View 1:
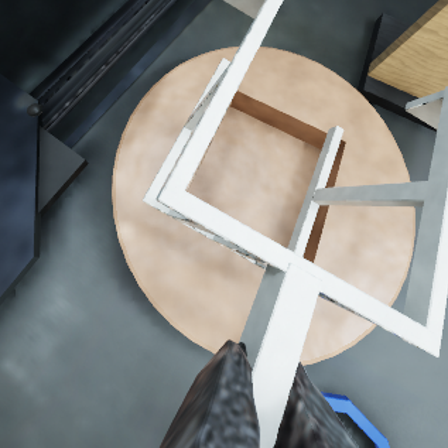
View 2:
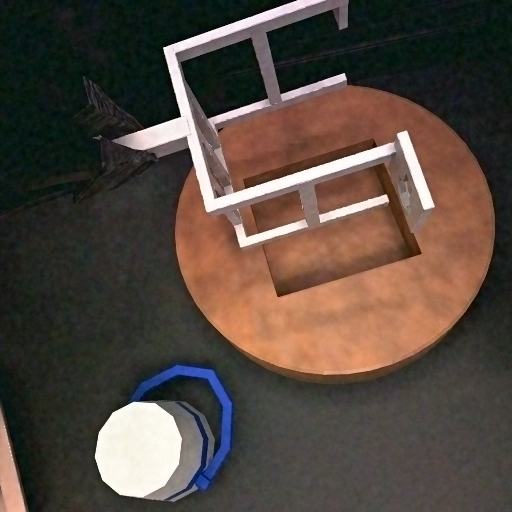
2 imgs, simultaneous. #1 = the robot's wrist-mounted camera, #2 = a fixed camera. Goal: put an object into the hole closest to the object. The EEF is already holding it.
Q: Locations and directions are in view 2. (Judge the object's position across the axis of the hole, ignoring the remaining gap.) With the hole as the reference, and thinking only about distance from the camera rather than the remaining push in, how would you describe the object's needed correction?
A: Closer to the camera
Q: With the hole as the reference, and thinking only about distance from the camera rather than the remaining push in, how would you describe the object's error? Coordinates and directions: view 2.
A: Further from the camera than the target
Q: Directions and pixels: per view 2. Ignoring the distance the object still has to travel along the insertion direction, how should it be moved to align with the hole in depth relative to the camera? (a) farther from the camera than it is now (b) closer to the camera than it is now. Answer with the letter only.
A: b
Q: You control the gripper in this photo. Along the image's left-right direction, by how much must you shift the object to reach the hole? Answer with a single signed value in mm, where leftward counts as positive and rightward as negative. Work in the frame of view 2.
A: -13.7 mm
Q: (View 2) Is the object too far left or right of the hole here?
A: left
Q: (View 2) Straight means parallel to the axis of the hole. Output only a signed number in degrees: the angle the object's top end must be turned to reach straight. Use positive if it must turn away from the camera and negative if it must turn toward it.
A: 10
